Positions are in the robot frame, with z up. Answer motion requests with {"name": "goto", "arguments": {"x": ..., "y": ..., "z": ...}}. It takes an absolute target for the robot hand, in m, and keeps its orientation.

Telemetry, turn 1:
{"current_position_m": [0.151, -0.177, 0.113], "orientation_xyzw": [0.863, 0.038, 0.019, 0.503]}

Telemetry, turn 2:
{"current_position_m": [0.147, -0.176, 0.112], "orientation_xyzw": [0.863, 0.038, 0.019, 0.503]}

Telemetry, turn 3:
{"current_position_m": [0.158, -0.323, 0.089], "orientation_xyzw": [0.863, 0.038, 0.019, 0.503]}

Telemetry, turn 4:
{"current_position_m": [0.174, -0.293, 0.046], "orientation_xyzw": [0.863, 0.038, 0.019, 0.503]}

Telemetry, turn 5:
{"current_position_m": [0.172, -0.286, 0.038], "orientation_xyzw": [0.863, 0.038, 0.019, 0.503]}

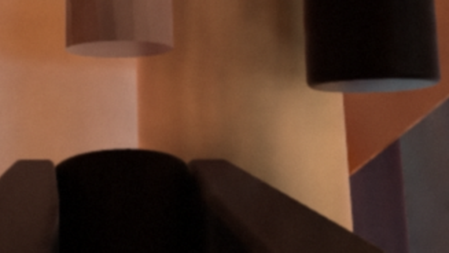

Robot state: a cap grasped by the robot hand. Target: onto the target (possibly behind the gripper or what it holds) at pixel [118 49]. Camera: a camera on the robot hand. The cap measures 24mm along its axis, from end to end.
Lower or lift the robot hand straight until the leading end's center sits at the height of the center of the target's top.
{"name": "goto", "arguments": {"x": 0.172, "y": -0.286, "z": 0.027}}

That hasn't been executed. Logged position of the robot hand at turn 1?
[0.151, -0.177, 0.113]
